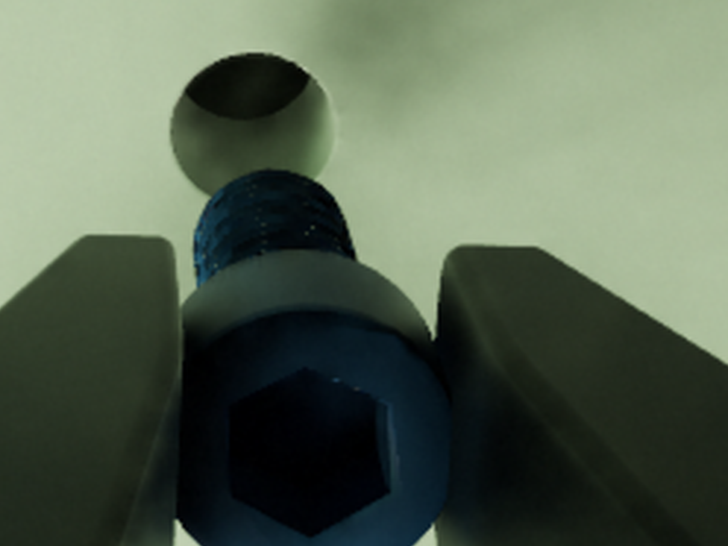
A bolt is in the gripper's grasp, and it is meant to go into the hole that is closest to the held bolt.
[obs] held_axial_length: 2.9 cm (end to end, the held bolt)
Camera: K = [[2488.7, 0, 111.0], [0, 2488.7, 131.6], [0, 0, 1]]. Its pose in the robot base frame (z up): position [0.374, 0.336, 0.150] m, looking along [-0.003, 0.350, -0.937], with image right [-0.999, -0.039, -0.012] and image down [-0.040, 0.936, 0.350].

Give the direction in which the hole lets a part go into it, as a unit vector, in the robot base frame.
[0.00, 0.00, -1.00]
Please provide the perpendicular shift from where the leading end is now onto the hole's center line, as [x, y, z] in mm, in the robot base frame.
[0.6, -2.3, 0.0]
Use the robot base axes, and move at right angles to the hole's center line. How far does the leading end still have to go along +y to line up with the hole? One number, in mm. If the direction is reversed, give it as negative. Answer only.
-2.3
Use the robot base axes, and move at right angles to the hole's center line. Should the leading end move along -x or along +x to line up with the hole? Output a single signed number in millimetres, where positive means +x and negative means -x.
0.6
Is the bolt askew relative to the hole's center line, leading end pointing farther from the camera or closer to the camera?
farther
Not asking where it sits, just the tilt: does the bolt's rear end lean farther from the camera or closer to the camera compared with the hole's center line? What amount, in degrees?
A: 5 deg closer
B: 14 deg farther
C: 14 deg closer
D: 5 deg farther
A
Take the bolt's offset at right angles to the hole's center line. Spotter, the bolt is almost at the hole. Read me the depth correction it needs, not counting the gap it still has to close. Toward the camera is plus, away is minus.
+2.4 mm
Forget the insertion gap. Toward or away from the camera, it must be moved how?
Toward the camera
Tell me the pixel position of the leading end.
(270, 240)
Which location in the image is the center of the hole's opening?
(253, 131)
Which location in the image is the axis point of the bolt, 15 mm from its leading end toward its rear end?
(287, 340)
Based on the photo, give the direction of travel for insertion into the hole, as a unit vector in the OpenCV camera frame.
[0.01, -0.35, 0.94]
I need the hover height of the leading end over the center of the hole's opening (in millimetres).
10.0
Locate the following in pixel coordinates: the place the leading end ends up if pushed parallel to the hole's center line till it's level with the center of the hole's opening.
(262, 170)
